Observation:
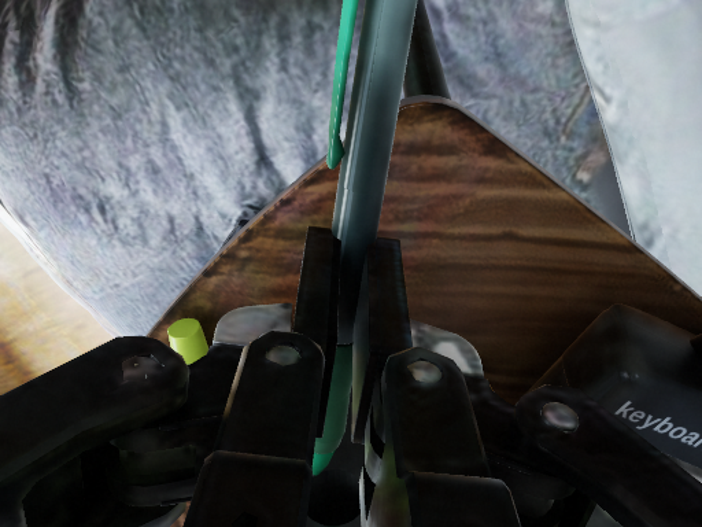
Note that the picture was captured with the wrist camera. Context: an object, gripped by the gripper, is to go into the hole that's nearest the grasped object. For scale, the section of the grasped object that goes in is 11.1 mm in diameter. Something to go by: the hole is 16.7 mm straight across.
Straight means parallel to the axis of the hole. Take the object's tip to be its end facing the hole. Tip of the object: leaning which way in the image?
Left
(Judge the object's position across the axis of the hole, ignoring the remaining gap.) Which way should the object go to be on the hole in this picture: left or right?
right
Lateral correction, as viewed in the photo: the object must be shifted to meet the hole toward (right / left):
Right
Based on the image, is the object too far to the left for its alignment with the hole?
Yes
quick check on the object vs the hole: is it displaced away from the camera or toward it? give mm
away from the camera, 5.9 mm
